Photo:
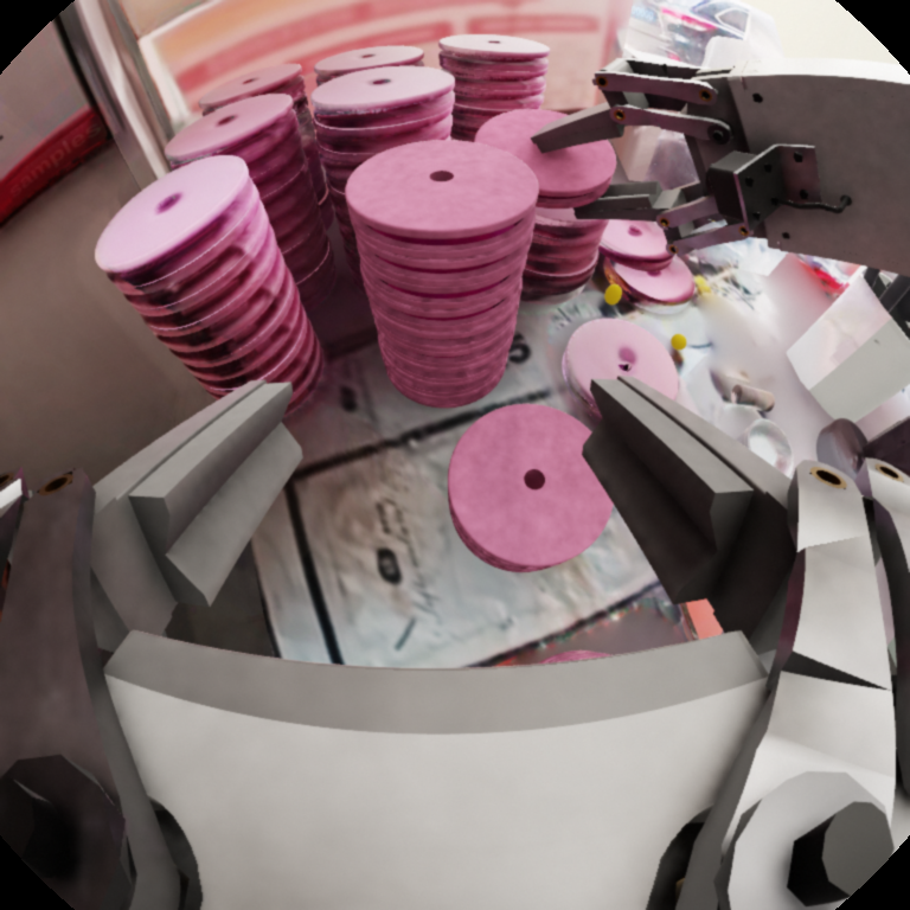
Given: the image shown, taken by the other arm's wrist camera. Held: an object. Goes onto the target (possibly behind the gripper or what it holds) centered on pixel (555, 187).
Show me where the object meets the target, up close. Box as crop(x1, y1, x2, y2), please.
crop(380, 0, 680, 300)
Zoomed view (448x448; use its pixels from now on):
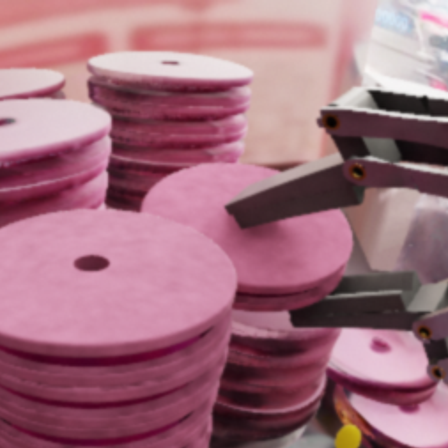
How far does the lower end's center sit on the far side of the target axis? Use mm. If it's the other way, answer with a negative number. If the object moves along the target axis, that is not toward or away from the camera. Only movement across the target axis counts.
-23.3
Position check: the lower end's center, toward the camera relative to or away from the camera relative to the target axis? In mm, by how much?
toward, 23.3 mm
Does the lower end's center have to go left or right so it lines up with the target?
right
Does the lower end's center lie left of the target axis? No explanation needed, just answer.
yes
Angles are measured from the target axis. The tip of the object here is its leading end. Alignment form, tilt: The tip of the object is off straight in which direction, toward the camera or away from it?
The tip is off straight by 14° away from the camera.
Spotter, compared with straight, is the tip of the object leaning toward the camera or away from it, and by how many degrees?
Away from the camera, 14°
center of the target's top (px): (261, 280)
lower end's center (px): (244, 243)
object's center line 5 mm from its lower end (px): (245, 234)
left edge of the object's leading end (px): (143, 227)
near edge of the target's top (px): (254, 326)
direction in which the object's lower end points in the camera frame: [0.06, 0.15, 0.99]
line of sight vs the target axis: 61°
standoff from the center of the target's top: 30.4 mm
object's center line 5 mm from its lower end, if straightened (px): (245, 233)
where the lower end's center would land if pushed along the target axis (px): (234, 298)
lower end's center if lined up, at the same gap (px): (272, 228)
